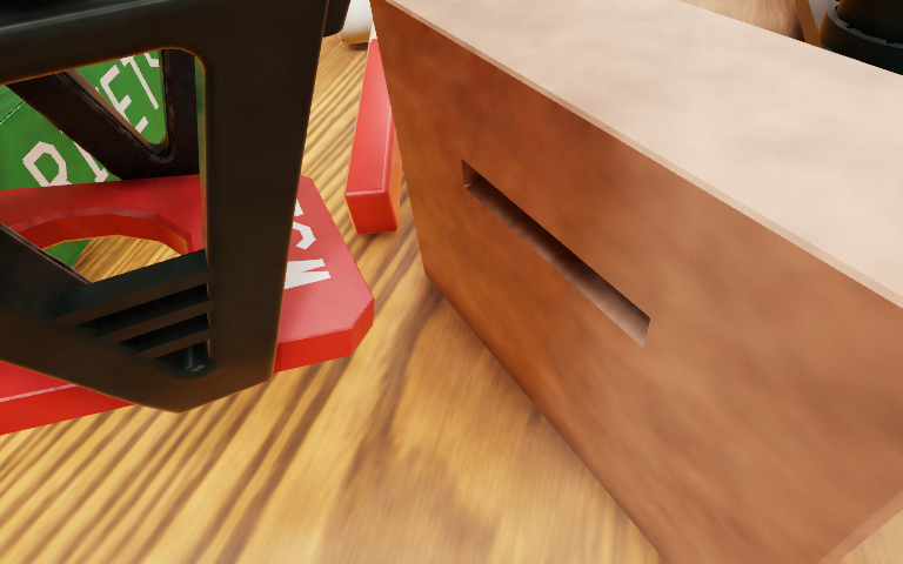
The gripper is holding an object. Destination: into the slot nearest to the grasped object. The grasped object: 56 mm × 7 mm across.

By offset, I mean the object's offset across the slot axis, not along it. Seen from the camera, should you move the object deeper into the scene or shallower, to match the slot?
Shallower
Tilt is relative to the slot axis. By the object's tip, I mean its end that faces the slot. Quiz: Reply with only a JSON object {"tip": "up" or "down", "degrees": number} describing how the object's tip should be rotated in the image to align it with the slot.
{"tip": "up", "degrees": 15.6}
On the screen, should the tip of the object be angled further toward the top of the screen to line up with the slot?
Yes
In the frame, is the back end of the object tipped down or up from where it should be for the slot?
up
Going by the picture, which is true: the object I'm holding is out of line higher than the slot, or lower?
higher
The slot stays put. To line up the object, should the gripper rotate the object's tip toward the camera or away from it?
Rotate the tip 7.4° toward the camera.
